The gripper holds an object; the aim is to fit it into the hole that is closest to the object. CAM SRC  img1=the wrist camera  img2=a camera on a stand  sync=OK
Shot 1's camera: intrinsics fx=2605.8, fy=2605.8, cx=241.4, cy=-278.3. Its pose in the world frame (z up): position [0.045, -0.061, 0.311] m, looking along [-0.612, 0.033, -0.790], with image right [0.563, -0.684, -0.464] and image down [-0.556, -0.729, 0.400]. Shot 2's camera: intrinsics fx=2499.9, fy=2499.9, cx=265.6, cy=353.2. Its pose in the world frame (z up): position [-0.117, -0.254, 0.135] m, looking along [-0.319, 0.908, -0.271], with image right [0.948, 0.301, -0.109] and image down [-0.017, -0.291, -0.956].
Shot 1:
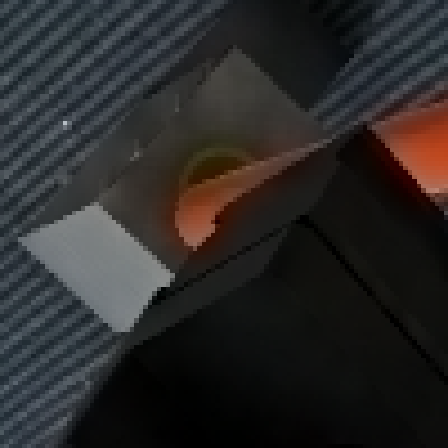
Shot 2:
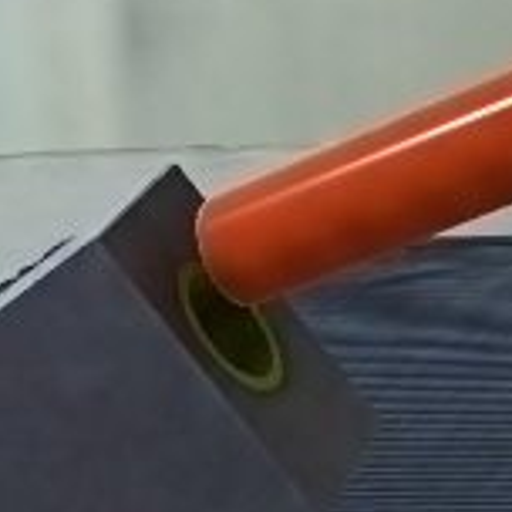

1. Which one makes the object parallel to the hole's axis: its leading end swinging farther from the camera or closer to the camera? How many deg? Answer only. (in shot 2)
Closer, 7 deg

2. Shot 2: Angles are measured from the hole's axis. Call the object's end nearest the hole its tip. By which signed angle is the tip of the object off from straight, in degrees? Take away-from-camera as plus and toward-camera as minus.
+7°
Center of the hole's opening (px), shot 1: (223, 192)
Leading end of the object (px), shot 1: (207, 218)
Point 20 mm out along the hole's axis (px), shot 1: (262, 177)
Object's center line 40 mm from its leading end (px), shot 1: (374, 167)
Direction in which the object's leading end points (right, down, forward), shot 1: [-0.45, 0.29, 0.84]
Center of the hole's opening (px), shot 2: (230, 325)
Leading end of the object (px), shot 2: (230, 252)
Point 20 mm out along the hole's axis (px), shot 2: (444, 171)
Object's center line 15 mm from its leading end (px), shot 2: (406, 180)
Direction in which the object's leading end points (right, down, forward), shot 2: [-0.81, 0.31, 0.50]
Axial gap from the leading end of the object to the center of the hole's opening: 3.6 mm
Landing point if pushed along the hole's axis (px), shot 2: (193, 279)
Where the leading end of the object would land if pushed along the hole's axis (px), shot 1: (201, 220)
